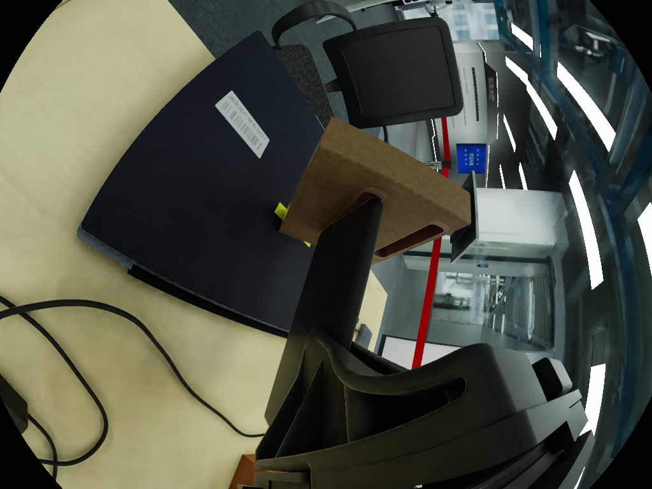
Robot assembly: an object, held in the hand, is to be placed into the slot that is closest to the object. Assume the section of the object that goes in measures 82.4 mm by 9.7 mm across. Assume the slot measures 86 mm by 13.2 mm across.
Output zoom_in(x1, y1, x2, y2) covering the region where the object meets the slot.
zoom_in(260, 160, 460, 360)
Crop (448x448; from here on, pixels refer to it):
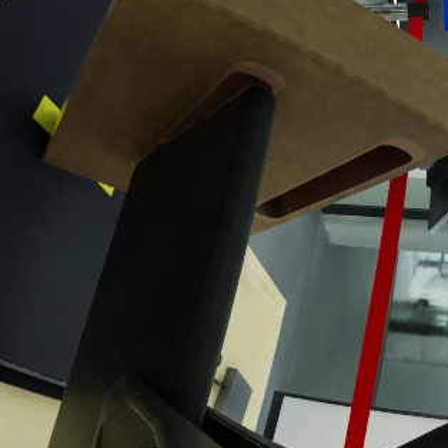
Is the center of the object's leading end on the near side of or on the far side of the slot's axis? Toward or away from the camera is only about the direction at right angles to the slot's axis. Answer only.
Near side
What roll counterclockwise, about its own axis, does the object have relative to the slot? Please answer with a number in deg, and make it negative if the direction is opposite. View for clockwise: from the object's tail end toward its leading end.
-5
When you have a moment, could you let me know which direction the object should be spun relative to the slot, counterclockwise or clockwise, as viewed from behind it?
Counterclockwise
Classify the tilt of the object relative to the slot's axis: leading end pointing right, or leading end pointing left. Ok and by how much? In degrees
1 degree right
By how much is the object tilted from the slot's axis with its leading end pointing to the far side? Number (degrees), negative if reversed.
0
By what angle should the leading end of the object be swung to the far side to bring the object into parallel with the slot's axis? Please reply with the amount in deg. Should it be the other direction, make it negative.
0
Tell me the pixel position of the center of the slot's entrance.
(194, 134)
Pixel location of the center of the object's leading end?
(195, 132)
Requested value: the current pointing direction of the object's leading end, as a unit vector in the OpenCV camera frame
[0.27, -0.90, 0.35]
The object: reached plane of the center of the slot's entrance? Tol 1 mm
Yes
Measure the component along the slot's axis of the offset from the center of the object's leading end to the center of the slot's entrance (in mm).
0.6
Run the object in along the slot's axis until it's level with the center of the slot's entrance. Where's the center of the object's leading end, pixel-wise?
(196, 130)
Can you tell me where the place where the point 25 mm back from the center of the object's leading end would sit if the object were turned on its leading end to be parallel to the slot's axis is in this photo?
(177, 203)
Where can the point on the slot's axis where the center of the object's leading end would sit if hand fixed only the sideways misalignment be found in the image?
(193, 136)
